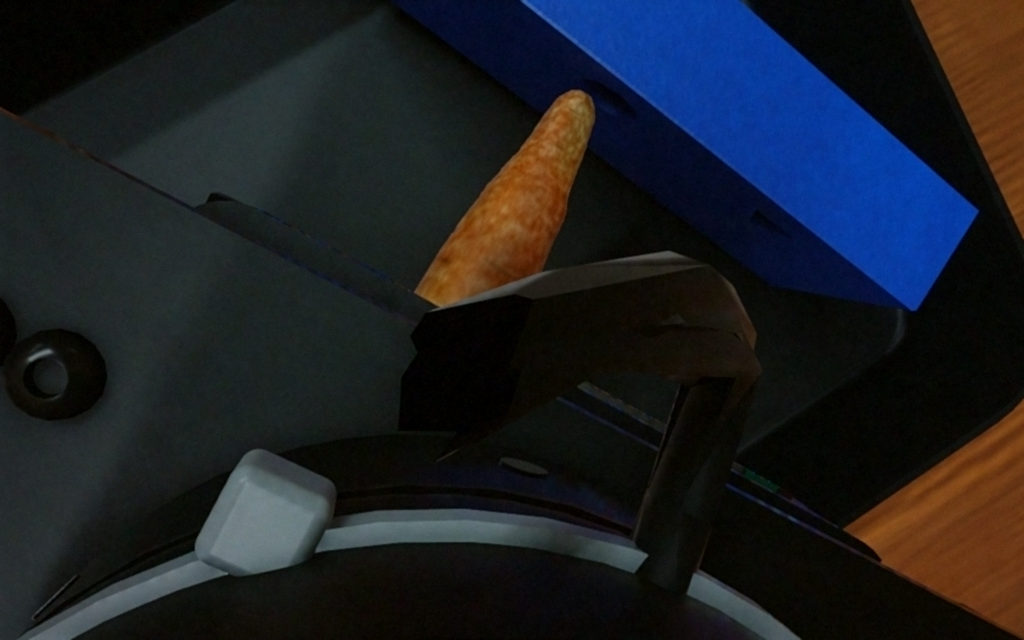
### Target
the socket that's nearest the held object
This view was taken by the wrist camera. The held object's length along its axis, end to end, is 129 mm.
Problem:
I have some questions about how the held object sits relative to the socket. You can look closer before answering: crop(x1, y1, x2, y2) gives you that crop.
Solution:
crop(420, 20, 710, 310)
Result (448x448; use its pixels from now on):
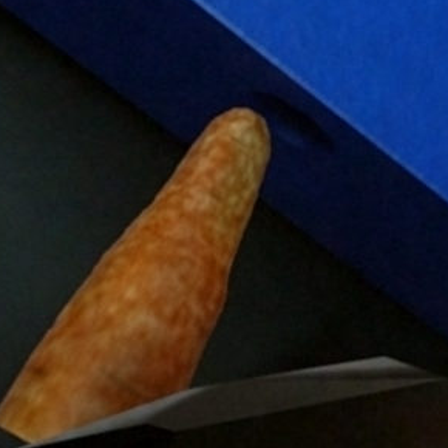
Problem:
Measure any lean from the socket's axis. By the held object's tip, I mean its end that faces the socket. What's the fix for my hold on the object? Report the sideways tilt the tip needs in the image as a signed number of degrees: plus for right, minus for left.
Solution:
5°
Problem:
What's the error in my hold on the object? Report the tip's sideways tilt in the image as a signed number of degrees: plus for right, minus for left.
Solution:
-5°
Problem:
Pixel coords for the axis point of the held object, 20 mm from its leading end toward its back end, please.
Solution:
(181, 252)
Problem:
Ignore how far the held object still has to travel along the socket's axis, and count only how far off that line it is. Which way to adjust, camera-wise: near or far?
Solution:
Far.
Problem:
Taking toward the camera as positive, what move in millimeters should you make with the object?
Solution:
-6.7 mm
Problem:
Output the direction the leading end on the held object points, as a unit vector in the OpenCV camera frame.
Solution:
[0.46, -0.89, 0.09]
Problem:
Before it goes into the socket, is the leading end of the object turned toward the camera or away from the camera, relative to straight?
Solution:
away
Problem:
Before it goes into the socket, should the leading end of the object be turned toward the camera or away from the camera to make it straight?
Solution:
toward
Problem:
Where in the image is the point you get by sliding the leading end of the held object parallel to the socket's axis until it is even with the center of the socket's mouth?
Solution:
(268, 89)
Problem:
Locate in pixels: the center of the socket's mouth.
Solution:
(288, 123)
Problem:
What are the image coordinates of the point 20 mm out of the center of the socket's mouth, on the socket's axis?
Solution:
(205, 253)
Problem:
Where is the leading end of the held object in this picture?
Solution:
(254, 110)
